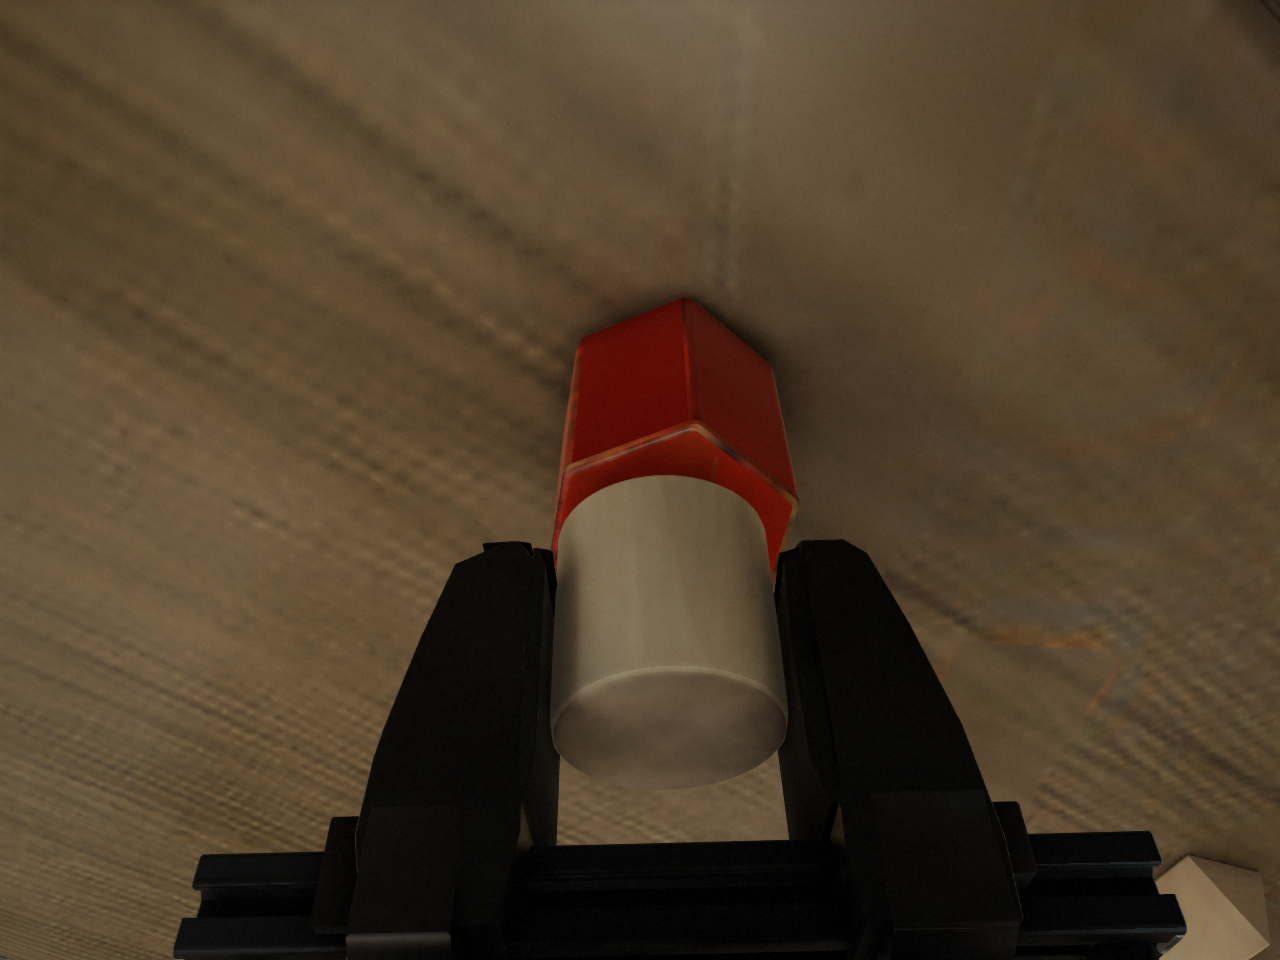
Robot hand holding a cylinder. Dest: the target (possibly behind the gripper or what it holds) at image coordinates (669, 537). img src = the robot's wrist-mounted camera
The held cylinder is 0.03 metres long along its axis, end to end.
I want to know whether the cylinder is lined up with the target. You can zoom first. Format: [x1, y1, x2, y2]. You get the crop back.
[370, 270, 970, 870]
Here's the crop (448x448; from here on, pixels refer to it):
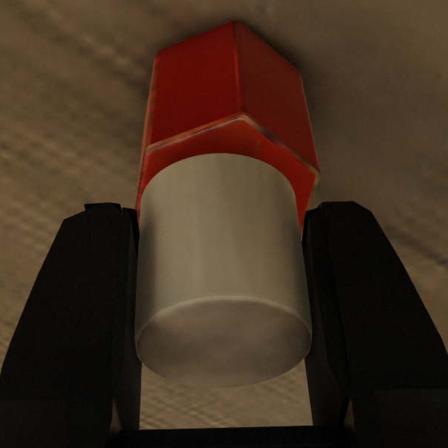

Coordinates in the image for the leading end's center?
(218, 204)

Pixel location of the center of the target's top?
(223, 200)

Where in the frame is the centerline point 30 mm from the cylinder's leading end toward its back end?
(223, 348)

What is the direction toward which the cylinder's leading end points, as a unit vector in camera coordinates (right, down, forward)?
[-0.01, -0.73, 0.68]

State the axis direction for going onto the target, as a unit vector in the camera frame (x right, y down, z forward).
[0.00, -0.60, 0.80]

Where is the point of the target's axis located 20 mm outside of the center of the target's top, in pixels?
(226, 268)

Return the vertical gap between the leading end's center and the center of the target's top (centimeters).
1.19 cm

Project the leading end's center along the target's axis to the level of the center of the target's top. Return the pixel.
(217, 166)

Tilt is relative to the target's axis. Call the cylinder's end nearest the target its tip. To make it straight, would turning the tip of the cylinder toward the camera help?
No

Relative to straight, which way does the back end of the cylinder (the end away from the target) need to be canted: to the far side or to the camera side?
Camera side

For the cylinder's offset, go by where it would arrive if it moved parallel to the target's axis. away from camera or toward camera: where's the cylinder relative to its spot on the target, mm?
toward camera, 9.0 mm

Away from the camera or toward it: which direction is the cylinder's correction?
Away from the camera.
